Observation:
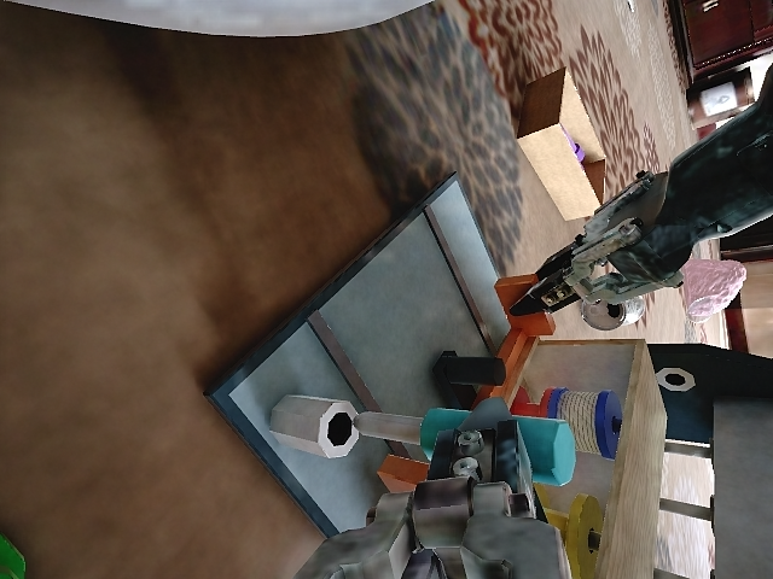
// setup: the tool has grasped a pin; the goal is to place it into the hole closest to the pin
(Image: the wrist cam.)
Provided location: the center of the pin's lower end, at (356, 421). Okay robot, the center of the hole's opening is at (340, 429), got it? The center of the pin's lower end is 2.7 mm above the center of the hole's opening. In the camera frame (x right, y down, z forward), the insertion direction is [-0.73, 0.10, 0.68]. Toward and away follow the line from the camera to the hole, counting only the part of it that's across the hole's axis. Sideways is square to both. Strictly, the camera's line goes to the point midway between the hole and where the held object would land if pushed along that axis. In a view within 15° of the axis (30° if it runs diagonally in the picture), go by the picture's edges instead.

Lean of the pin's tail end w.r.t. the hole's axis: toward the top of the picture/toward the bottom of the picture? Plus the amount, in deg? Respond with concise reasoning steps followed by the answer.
Leading end at (356, 421)
50 mm back along its center line: (456, 436)
If it were straight, that would be at (456, 439)
The difference has a component of 2.9 px toward the top of the picture
At about 3.1 px/mm, that's 2.9 / 3.1 = 0.9 mm
Its tail end leans asin(0.9 / 50) = 1° that way, so its leading end points toward the bottom of the picture
Final answer: up, 1°
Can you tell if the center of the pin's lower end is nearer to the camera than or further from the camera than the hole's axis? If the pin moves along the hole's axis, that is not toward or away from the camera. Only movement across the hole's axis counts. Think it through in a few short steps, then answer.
Leading end at (356, 421), hole at (340, 429)
Gap along the axis ≈ 2.7 mm
Pushed straight in, it lands at (352, 421)
Its miss has a component of 10.7 px further from the camera
Scale that way ≈ 1.75 px/mm
Offset = 10.7 / 1.75 = 6.1 mm
Final answer: further
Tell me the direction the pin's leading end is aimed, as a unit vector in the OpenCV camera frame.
[-0.73, 0.12, 0.67]
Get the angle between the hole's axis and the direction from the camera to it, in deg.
41°
